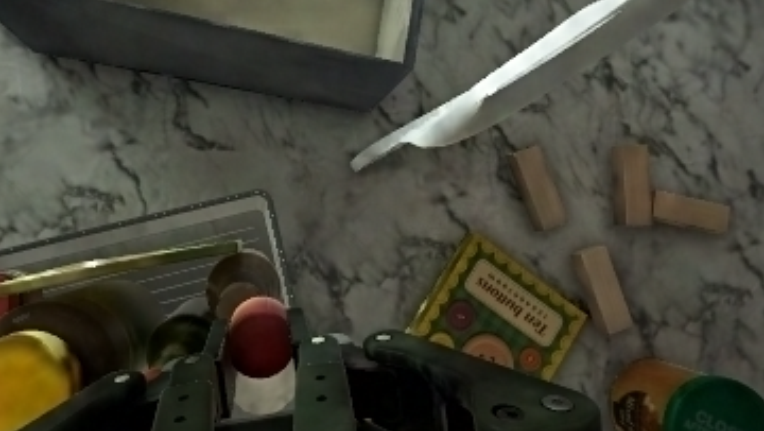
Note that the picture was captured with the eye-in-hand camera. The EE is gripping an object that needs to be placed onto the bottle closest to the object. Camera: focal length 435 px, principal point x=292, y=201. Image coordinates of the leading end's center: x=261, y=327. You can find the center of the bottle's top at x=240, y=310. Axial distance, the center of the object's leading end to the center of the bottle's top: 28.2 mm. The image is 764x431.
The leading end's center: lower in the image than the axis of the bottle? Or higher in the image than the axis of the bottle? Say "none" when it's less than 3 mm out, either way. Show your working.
Leading end at x=261, y=327, bottle at x=240, y=310
Gap along the axis ≈ 28.2 mm
Pushed straight on, it lands at x=260, y=314
Its miss has a component of 4.9 px toward the bottom of the picture
Scale that way ≈ 2.2 px/mm
Offset = 4.9 / 2.2 = 2.2 mm
Final answer: none
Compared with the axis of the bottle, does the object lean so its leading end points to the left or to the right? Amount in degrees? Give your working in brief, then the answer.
Leading end at x=261, y=327
10 mm back along its center line: x=261, y=336
If it were straight, that would be at x=261, y=332
The difference has a component of 0.3 px to the right
At about 2.66 px/mm, that's 0.3 / 2.66 = 0.1 mm
Its tail end leans asin(0.1 / 10) = 1° that way, so its leading end points to the left
Final answer: Left, 1°
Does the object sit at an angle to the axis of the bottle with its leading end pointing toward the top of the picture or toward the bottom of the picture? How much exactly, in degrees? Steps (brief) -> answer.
Leading end at x=261, y=327
10 mm back along its center line: x=261, y=336
If it were straight, that would be at x=261, y=332
The difference has a component of 4.1 px toward the bottom of the picture
At about 2.71 px/mm, that's 4.1 / 2.71 = 1.5 mm
Its tail end leans asin(1.5 / 10) = 9° that way, so its leading end points toward the top of the picture
Final answer: Up, 9°
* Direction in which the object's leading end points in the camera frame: [-0.09, -0.07, 0.99]
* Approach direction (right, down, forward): [-0.08, 0.08, 0.99]
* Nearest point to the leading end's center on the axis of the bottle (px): x=237, y=321
